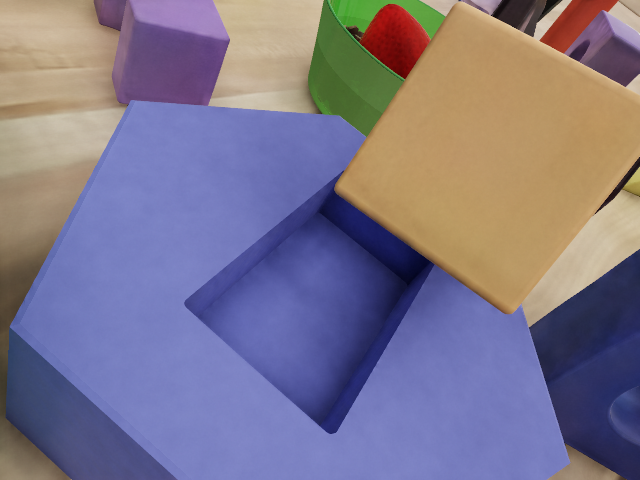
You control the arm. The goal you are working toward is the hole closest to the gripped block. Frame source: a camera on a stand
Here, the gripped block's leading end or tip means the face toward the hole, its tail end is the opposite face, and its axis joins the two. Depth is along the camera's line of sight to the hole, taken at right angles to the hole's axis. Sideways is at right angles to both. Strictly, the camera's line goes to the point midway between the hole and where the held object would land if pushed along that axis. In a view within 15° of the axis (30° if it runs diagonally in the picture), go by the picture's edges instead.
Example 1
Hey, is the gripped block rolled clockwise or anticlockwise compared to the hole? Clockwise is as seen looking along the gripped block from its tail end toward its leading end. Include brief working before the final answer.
Across its leading end, its midline runs from (381, 201) to (512, 292)
Matched to the hole, that would run from (378, 201) to (511, 290)
So it's rolled about 9° clockwise
Answer: Clockwise

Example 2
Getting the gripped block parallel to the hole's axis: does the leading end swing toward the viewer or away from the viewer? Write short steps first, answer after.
If it were straight, the gripped block would be seen about 57° from end-on
It's seen about 84° from end-on
Its tail end leans 84 - 57 = 27° away from the viewer, so its leading end points toward the viewer
Answer: Away

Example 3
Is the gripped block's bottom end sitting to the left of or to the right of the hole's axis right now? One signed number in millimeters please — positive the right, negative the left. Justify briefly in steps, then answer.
Leading end at (443, 244), hole at (340, 270)
Gap along the axis ≈ 25.7 mm
Pushed straight in, it lands at (388, 301)
Its miss has a component of 56.7 px to the right
Scale that way ≈ 3.66 px/mm
Offset = 56.7 / 3.66 = 15.5 mm
Answer: 15.5

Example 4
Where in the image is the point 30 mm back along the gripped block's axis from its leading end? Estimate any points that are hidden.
(520, 138)

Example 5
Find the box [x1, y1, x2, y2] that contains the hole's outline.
[179, 167, 446, 437]

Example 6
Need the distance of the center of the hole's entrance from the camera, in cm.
13.9 cm

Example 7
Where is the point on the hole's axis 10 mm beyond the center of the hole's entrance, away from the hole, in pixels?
(357, 248)

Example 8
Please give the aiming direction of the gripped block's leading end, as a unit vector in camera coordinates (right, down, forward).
[-0.53, 0.82, 0.22]

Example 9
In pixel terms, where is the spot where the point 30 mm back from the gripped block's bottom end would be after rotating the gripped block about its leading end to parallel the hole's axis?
(530, 154)
